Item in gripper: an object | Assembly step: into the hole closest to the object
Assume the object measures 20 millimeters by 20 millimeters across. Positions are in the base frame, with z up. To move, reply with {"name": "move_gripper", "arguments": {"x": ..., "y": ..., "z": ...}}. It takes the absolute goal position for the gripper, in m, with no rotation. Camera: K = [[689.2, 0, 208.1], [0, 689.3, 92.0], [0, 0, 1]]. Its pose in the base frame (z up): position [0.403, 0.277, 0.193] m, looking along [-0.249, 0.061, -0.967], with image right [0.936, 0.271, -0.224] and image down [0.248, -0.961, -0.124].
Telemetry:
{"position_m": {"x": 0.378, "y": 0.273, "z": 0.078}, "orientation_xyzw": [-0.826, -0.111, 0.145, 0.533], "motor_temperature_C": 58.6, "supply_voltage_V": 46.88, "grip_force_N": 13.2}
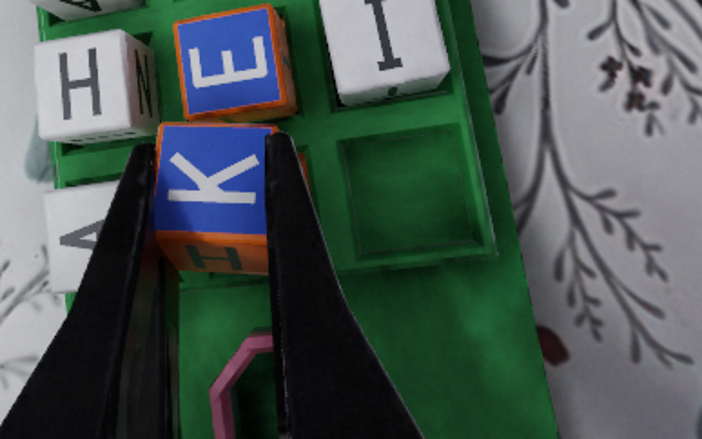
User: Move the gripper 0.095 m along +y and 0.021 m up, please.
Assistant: {"name": "move_gripper", "arguments": {"x": 0.378, "y": 0.368, "z": 0.099}}
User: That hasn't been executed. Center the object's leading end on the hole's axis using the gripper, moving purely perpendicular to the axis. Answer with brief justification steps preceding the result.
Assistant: Now at {"x": 0.378, "y": 0.273, "z": 0.078}
Move by {"x": 0.003, "y": 0.002, "z": 0.000}
x: 0.378 + 0.003 = 0.381
y: 0.273 + 0.002 = 0.275
z: 0.078 + 0.000 = 0.078
=> {"name": "move_gripper", "arguments": {"x": 0.381, "y": 0.275, "z": 0.078}}
